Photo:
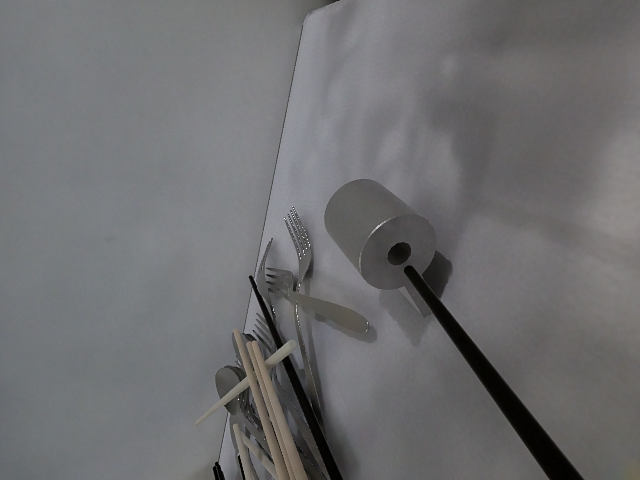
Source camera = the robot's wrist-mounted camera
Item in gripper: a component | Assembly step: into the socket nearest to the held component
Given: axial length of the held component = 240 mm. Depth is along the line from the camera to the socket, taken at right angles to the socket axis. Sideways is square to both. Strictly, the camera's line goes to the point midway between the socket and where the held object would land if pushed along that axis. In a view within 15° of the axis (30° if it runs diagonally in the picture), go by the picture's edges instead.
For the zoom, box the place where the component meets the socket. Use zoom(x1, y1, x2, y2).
zoom(380, 210, 480, 310)
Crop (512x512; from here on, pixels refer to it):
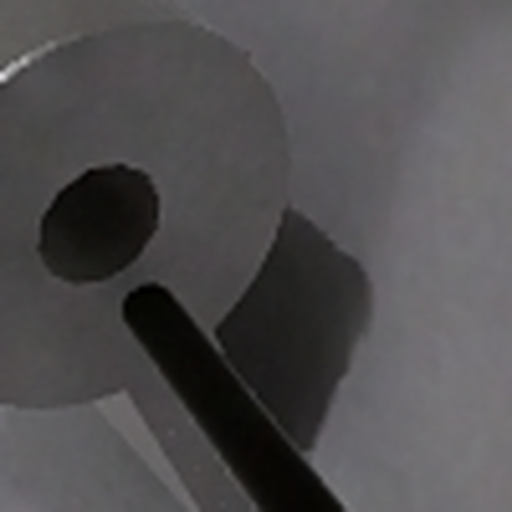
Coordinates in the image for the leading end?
(143, 302)
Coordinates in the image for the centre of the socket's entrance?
(99, 225)
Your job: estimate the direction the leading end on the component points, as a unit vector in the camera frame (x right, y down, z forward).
[-0.19, -0.43, 0.88]
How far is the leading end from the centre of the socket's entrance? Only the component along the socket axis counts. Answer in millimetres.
2.7 mm
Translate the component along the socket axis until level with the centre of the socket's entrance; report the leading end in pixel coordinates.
(127, 286)
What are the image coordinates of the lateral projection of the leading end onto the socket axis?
(116, 241)
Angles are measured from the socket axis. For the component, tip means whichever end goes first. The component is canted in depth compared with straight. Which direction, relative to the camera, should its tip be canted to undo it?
Toward the camera
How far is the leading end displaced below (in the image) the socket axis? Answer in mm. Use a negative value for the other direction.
1.9
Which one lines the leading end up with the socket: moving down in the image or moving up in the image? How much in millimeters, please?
up, 1.9 mm
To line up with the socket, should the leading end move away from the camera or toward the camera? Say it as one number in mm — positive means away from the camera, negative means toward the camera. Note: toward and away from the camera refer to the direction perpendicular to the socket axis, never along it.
-6.9
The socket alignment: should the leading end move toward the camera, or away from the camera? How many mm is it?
toward, 6.9 mm
